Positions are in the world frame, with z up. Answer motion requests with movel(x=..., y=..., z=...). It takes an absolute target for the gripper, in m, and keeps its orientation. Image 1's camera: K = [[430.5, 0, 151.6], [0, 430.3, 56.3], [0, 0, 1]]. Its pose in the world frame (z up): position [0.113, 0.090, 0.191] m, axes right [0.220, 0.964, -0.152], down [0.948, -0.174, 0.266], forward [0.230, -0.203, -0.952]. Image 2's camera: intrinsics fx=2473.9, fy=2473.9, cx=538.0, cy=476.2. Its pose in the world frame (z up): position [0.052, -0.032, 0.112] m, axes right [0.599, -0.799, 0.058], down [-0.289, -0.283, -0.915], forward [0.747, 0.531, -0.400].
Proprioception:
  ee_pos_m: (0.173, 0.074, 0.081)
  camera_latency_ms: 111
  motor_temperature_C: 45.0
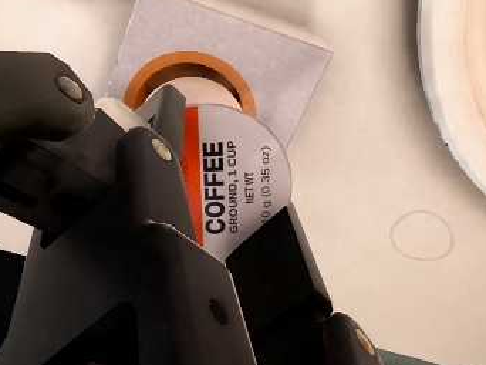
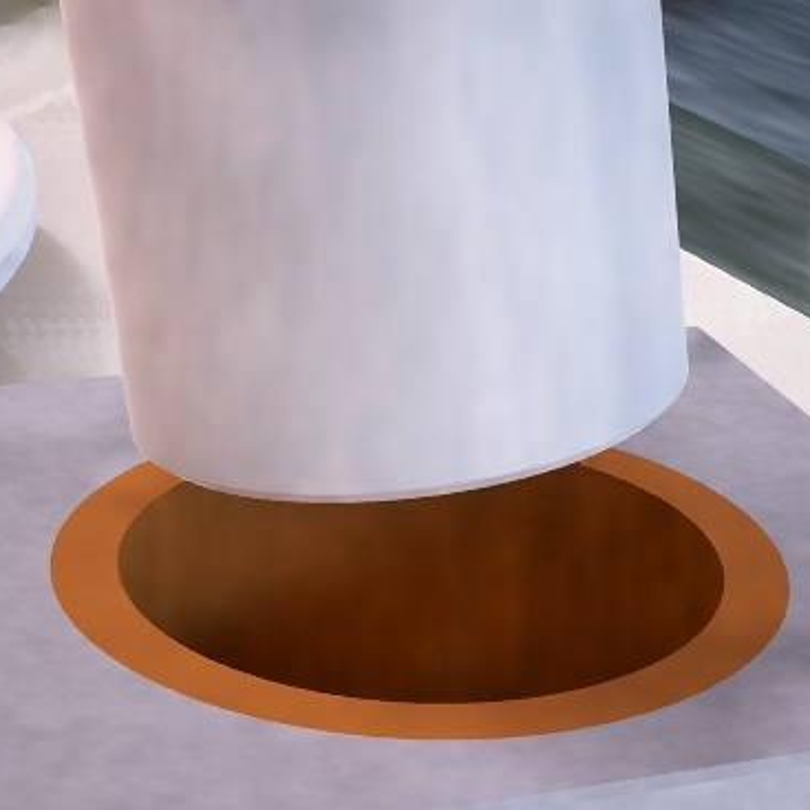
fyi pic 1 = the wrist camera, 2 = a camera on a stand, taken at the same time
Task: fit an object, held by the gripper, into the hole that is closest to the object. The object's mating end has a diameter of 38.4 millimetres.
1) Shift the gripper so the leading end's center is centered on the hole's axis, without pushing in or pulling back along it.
movel(x=0.173, y=0.072, z=0.081)
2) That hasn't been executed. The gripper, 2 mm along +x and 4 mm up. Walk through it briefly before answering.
Now at (0.173, 0.074, 0.081)
Move by (0.002, 0.000, 0.004)
x: 0.173 + 0.002 = 0.175
y: 0.074 + 0.000 = 0.074
z: 0.081 + 0.004 = 0.085
So: movel(x=0.175, y=0.074, z=0.085)
